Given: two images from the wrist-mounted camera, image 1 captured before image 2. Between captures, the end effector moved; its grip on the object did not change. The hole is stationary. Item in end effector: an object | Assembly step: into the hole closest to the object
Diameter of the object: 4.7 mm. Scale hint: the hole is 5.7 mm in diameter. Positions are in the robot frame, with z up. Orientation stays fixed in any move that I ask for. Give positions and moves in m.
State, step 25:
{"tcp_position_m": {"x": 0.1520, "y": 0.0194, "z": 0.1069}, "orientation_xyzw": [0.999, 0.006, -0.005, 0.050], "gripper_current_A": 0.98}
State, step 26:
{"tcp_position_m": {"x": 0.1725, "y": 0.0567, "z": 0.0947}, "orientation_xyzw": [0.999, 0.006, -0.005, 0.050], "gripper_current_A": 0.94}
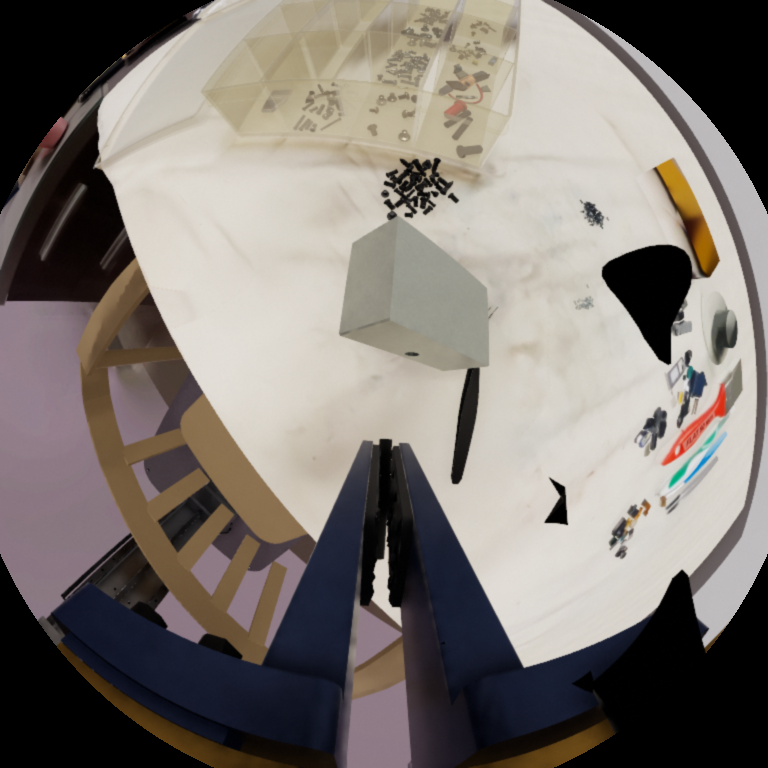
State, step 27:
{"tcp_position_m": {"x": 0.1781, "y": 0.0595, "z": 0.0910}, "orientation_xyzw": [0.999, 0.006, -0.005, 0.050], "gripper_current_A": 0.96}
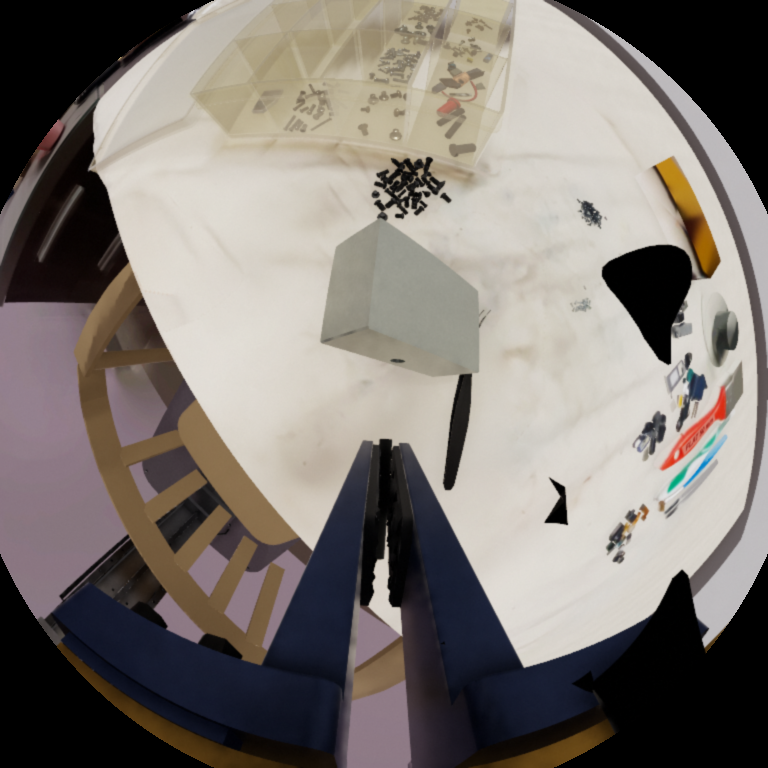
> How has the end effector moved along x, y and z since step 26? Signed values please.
{"x": 0.0056, "y": 0.0028, "z": -0.0037}
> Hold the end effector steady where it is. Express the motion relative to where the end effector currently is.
{"x": 0.0000, "y": 0.0000, "z": 0.0000}
